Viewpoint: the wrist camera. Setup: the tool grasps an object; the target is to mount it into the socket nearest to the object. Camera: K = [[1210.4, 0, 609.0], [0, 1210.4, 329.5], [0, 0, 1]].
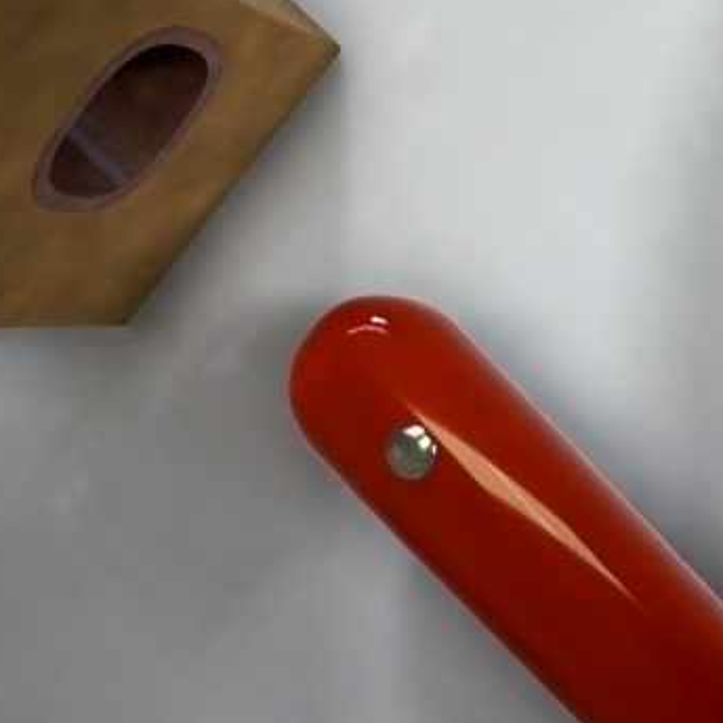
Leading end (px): (324, 323)
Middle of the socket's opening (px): (131, 123)
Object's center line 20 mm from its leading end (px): (465, 469)
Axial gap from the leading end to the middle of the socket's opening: 26.9 mm
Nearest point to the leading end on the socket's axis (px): (315, 309)
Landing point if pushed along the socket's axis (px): (145, 142)
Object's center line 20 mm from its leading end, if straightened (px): (466, 467)
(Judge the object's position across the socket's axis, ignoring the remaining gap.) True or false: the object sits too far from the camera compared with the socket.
True
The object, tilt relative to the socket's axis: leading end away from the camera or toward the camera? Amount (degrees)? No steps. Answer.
0.6 degrees away
